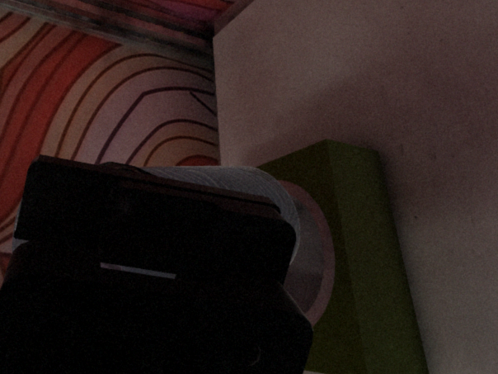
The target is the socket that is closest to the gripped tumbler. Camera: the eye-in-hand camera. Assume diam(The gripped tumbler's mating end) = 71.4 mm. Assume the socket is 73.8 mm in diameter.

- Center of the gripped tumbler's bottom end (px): [248, 220]
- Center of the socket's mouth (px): [275, 253]
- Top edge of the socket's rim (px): [277, 191]
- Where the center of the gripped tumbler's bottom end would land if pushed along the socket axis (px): [266, 223]
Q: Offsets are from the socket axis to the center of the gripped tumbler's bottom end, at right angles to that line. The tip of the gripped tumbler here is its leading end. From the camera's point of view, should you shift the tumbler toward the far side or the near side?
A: The near side
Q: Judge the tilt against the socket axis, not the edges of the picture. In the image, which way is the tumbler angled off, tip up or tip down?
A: Tip up
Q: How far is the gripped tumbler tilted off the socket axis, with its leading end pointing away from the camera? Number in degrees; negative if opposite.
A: 20.2
